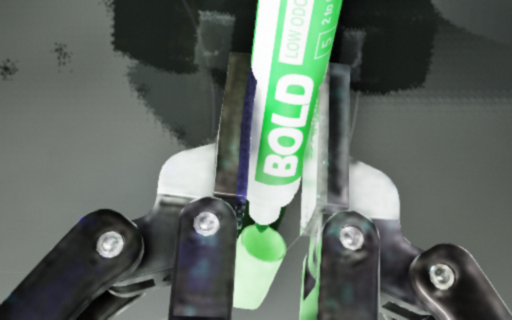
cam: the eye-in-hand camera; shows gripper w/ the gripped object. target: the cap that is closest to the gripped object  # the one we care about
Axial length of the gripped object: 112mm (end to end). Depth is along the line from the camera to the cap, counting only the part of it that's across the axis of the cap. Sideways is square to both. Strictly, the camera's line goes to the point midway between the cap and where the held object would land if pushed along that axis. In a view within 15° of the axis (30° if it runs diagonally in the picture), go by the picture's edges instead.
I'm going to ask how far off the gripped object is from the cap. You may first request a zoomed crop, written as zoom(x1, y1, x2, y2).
zoom(180, 160, 330, 310)
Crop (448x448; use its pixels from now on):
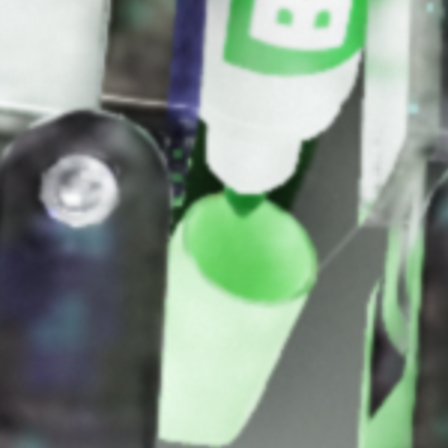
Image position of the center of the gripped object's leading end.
(241, 211)
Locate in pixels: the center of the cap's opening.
(249, 247)
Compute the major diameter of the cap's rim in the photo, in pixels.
131
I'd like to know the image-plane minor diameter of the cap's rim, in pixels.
94
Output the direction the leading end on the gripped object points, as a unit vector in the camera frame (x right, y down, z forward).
[-0.10, 0.71, 0.69]
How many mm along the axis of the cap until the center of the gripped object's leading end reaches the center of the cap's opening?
3.1 mm
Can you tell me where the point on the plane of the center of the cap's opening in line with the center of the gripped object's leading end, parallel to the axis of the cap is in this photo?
(232, 230)
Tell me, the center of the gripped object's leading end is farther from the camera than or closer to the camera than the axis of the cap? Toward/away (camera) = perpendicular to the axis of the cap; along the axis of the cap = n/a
Farther
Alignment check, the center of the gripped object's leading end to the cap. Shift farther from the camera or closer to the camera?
Closer
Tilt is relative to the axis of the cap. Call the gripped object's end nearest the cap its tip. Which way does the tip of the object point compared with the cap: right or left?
Right
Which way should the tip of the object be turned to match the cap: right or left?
Left
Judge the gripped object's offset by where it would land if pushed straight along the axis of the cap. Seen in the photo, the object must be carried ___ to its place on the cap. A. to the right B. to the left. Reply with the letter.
A
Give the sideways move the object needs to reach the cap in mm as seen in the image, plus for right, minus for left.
+2.4 mm
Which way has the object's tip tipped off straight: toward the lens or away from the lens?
Away from the lens, by 8°.
